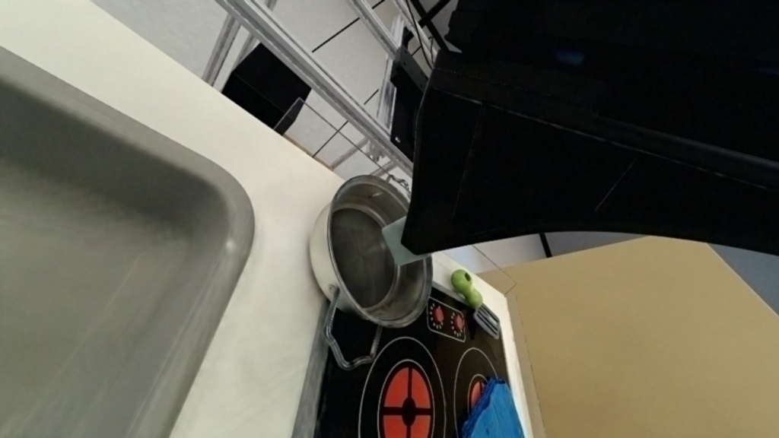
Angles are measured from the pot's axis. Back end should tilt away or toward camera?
away
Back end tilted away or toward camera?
toward
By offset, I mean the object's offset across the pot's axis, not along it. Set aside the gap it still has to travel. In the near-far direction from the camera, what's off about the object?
It's too near the camera.
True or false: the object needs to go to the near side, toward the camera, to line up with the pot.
False
